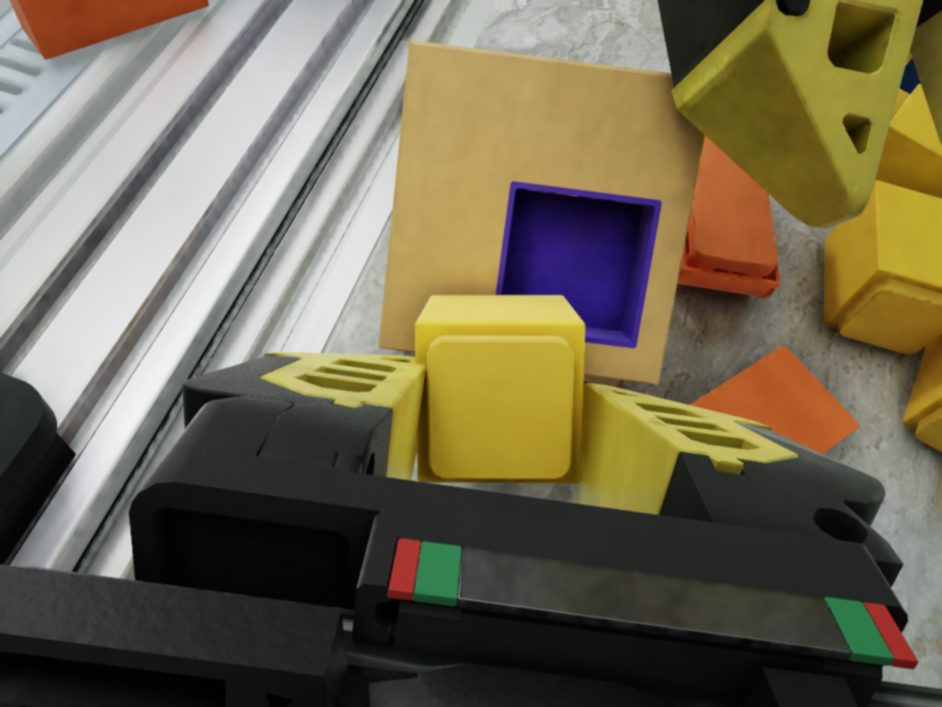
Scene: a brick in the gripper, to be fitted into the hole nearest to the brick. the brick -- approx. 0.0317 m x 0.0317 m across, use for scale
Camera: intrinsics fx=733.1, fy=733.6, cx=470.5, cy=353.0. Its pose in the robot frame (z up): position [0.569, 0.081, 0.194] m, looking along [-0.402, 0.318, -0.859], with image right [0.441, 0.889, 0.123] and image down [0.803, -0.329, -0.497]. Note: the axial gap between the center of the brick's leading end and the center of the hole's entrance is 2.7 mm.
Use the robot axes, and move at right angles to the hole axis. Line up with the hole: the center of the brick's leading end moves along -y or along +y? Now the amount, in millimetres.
21.7 mm +y
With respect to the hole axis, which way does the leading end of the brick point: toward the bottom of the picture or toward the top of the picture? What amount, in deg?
0°
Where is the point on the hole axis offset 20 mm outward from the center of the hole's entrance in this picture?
(583, 275)
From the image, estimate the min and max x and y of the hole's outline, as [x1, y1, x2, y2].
[497, 187, 655, 342]
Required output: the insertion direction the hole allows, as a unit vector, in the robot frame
[-0.54, 0.41, -0.73]
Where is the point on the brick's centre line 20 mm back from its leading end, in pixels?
(497, 380)
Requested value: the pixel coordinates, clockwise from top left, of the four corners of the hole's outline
(515, 187), (655, 205), (631, 342), (497, 324)
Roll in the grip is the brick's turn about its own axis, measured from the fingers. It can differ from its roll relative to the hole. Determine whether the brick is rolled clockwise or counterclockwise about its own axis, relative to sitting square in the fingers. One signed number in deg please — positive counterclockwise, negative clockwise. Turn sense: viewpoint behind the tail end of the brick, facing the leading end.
8
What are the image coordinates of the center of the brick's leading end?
(496, 360)
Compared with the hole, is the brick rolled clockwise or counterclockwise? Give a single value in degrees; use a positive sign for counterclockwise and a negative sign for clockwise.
7
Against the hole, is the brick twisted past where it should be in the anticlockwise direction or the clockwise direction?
anticlockwise
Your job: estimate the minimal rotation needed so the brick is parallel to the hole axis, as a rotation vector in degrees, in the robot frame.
[1, 0, -1]
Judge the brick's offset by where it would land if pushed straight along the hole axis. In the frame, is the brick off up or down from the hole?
down
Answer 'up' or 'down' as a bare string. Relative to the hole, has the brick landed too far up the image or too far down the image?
down
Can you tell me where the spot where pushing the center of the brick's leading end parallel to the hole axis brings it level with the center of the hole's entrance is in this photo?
(496, 358)
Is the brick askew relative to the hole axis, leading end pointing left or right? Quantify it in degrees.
1° left
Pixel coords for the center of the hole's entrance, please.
(574, 266)
